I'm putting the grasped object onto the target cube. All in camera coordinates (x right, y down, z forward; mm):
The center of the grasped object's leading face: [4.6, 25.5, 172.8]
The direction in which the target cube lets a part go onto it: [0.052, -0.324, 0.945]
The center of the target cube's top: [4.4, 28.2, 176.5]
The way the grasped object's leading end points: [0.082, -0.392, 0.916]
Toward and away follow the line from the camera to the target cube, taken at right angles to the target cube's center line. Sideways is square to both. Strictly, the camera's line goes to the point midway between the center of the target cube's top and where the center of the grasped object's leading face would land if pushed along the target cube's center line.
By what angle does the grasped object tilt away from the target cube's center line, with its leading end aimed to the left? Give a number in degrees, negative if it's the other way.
-1.5
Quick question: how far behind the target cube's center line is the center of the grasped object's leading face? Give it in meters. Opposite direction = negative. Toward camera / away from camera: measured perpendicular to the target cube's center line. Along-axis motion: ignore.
-0.0038
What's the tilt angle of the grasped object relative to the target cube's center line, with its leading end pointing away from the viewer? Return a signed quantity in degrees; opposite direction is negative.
-4.3
